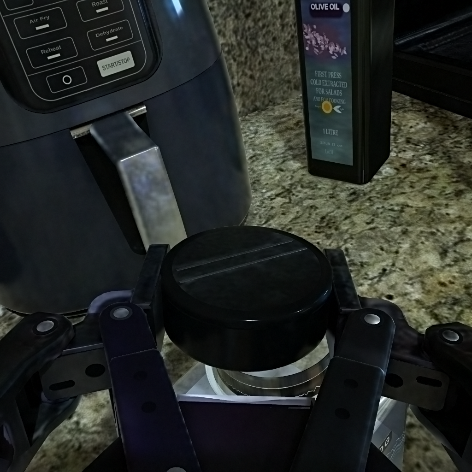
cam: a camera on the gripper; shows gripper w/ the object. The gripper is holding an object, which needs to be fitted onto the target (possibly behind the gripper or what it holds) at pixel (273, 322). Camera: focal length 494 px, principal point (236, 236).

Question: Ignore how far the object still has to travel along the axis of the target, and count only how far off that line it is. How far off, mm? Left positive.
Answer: 9.0 mm

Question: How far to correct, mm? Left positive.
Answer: -9.0 mm

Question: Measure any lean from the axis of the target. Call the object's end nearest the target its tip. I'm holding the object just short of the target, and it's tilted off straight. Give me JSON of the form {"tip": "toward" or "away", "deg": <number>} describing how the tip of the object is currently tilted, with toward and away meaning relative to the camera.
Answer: {"tip": "toward", "deg": 7.1}

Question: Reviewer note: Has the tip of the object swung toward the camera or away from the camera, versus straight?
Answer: The tip has swung 7.1° toward the camera.

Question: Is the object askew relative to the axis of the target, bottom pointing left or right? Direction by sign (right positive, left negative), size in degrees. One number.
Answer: -10.3

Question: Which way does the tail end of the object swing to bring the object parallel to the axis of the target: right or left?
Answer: Left

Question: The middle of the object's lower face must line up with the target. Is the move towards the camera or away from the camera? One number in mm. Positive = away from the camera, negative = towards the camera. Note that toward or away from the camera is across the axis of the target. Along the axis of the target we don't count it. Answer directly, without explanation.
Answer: +3.0

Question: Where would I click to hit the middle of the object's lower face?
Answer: (245, 313)

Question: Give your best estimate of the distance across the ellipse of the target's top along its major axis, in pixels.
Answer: 139

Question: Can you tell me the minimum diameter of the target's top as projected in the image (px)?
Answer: 105

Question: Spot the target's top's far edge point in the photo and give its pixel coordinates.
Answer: (263, 276)

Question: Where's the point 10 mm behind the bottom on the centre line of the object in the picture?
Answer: (245, 289)

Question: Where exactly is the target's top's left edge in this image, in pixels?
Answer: (205, 335)

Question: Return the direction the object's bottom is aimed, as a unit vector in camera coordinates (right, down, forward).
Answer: [-0.01, 0.87, 0.49]

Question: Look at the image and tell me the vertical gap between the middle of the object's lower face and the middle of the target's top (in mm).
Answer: 10.3

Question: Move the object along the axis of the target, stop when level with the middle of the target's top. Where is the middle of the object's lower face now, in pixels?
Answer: (249, 333)

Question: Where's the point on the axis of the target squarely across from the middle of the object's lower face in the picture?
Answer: (270, 302)
